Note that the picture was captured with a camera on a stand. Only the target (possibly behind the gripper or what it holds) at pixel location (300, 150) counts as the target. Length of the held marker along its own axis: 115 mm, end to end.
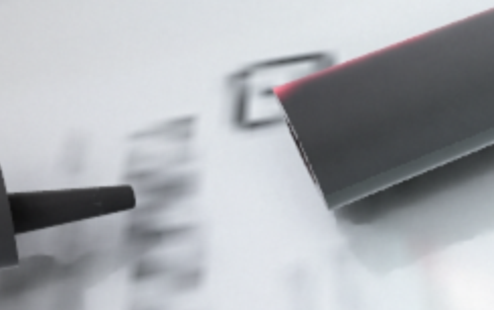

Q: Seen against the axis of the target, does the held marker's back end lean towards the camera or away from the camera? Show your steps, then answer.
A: If it were straight, the held marker would be seen about 95° from end-on
It's seen about 83° from end-on
Its back end leans 95 - 83 = 12° towards the camera, so its leading end points away from the camera
Final answer: towards

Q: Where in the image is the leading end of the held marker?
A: (133, 196)

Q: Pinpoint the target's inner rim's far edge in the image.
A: (299, 150)

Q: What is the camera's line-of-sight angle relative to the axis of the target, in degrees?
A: 88

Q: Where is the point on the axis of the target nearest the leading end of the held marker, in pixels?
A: (134, 215)

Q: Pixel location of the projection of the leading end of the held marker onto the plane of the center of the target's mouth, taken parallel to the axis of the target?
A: (290, 135)
